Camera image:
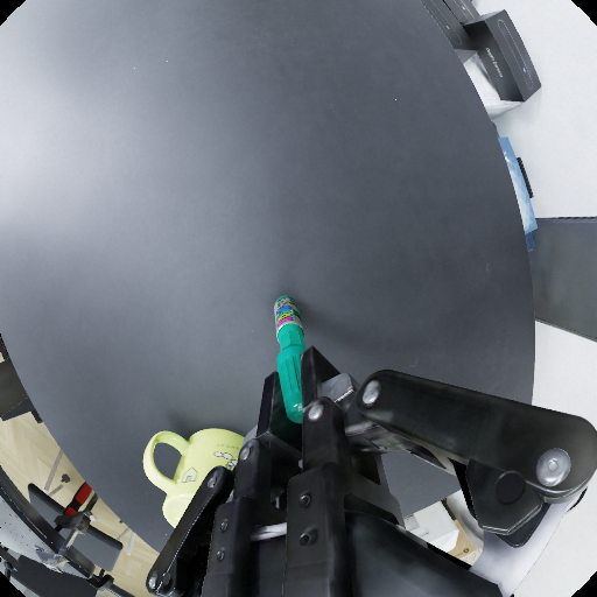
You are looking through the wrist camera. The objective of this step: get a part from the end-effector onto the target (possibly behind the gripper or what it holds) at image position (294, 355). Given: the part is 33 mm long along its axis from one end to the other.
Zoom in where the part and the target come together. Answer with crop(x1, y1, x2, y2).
crop(230, 310, 350, 430)
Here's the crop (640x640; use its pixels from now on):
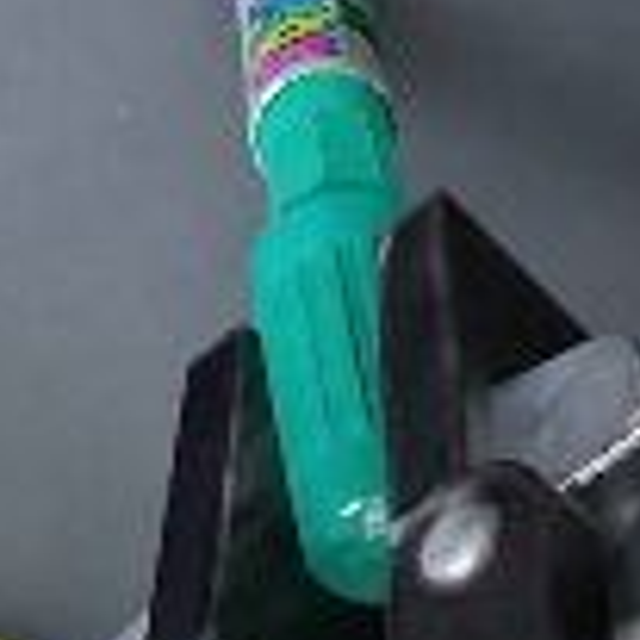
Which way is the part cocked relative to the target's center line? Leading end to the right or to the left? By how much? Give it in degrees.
1.0° left
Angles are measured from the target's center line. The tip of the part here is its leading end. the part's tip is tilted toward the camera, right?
yes
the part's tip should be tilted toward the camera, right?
no
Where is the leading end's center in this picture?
(345, 261)
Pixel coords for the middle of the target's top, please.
(343, 241)
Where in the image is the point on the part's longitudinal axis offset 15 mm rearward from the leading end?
(370, 387)
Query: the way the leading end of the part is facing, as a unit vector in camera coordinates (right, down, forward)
[-0.15, -0.53, 0.84]
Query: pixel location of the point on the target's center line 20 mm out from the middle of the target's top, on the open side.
(360, 335)
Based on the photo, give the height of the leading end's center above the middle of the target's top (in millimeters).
3.7
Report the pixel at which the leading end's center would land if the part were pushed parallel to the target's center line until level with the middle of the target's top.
(342, 245)
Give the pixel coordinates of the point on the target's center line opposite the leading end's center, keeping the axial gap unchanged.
(346, 257)
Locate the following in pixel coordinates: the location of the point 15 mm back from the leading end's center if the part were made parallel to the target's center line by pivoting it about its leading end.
(357, 333)
